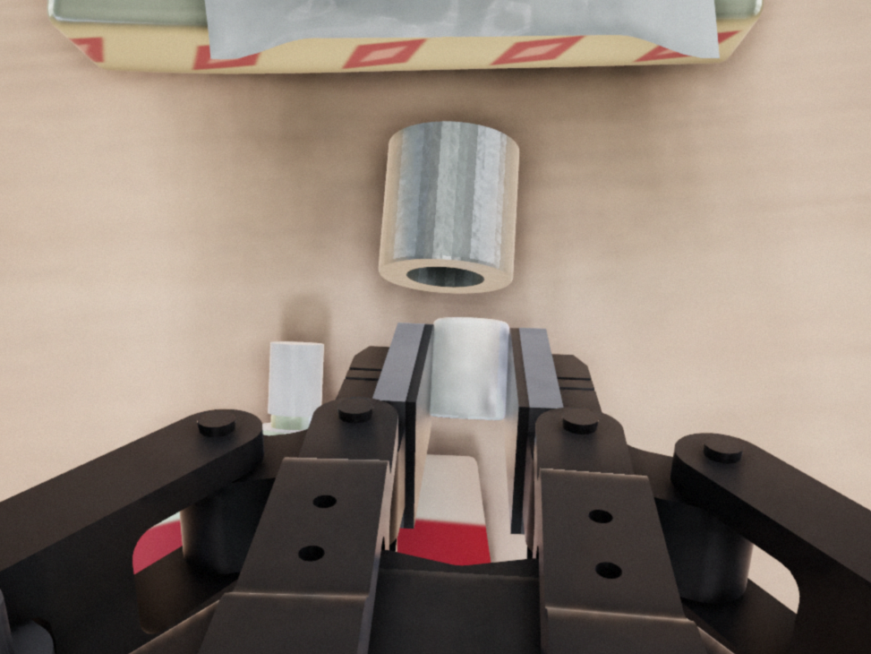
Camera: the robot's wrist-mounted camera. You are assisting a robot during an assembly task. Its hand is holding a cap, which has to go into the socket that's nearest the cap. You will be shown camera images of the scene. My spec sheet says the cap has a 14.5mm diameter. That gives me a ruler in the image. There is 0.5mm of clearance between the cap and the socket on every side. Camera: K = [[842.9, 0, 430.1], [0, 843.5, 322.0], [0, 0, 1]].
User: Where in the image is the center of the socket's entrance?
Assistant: x=445, y=277

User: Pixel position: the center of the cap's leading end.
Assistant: x=471, y=320

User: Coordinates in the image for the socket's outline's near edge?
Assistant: x=445, y=266

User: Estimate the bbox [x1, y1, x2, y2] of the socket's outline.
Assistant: [406, 266, 484, 287]

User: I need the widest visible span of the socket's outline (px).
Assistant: 79

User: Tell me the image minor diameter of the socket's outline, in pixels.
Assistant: 20

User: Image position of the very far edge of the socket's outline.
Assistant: x=445, y=287

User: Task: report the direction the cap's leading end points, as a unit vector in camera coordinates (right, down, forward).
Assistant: [0.05, -0.99, 0.09]

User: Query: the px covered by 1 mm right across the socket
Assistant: 5.1

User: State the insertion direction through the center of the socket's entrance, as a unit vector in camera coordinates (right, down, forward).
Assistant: [0.07, -0.98, 0.20]

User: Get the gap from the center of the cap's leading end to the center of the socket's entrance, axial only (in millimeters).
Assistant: 9.1

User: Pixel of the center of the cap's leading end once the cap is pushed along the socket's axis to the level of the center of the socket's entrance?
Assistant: x=474, y=275

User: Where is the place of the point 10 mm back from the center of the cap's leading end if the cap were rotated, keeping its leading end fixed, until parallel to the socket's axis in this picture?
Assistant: x=468, y=372

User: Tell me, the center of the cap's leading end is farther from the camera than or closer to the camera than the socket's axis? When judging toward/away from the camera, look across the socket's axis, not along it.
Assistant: closer

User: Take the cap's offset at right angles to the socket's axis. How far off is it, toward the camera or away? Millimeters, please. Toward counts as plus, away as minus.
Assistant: +3.0 mm

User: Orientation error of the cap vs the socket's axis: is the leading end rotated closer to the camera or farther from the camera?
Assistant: closer
